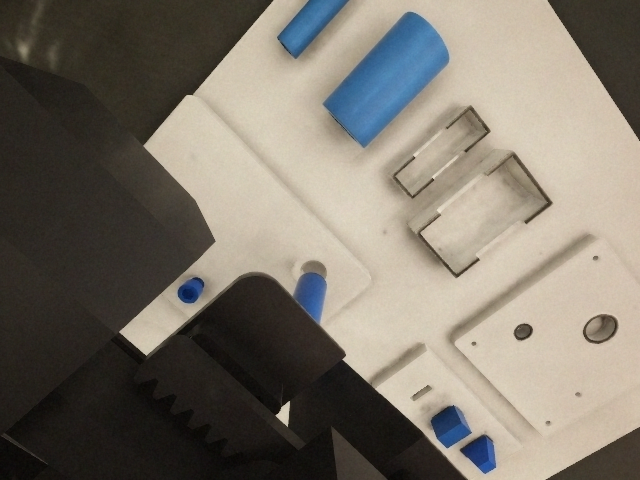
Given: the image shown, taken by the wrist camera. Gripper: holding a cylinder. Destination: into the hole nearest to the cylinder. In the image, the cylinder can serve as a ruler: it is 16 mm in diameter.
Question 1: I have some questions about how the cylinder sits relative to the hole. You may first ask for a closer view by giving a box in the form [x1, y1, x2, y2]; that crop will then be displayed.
[250, 210, 360, 320]
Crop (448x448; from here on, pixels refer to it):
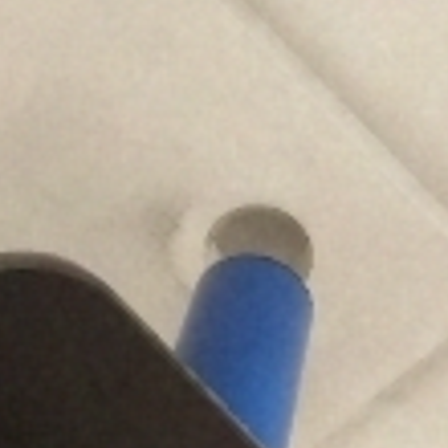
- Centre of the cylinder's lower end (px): [252, 306]
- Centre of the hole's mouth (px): [256, 257]
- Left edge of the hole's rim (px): [201, 250]
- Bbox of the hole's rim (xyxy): [201, 206, 312, 306]
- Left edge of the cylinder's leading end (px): [192, 296]
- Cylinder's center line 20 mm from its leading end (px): [228, 395]
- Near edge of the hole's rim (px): [262, 205]
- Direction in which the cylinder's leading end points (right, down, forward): [0.12, -0.40, 0.91]
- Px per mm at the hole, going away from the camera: 6.1
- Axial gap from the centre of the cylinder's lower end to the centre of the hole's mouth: 30.7 mm
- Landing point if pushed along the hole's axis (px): [262, 219]
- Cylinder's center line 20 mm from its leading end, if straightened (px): [244, 380]
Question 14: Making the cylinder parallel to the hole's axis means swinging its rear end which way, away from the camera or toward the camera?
Toward
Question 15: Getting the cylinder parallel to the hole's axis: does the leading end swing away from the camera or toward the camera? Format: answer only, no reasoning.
Away
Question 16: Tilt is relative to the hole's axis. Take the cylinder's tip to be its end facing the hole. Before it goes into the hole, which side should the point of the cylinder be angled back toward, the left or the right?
It should be angled back toward the left.
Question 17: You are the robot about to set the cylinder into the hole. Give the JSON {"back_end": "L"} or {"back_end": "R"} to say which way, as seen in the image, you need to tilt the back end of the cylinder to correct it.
{"back_end": "R"}
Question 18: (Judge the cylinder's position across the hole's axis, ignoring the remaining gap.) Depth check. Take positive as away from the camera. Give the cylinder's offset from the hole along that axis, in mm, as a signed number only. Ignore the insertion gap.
-6.3
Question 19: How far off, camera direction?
6.3 mm too close to the camera.
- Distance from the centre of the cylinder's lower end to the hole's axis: 6.3 mm
